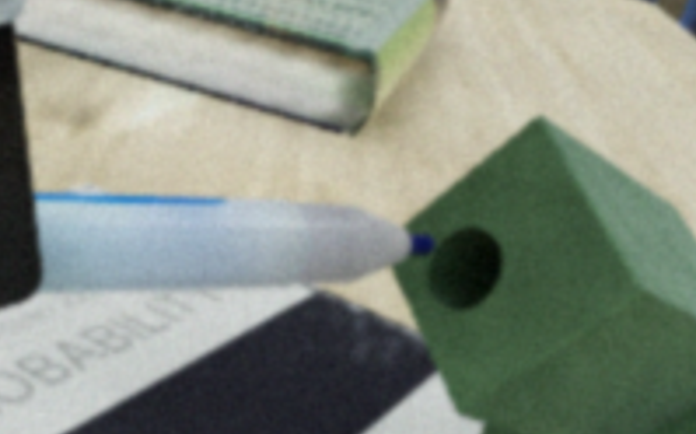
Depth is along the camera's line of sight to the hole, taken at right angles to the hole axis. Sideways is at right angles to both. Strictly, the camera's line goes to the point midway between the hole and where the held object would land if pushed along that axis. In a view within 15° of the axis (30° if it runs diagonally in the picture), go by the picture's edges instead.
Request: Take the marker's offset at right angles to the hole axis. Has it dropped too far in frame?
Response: No
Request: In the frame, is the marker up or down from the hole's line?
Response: It's up from the line in the frame.
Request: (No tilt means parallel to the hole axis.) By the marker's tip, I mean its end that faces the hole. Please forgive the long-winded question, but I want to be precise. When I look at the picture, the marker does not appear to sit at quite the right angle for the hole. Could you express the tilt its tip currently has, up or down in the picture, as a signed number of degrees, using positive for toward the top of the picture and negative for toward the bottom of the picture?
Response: +17°
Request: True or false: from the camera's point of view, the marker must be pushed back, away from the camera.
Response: True
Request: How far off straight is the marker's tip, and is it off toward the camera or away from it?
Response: 5°, toward the camera
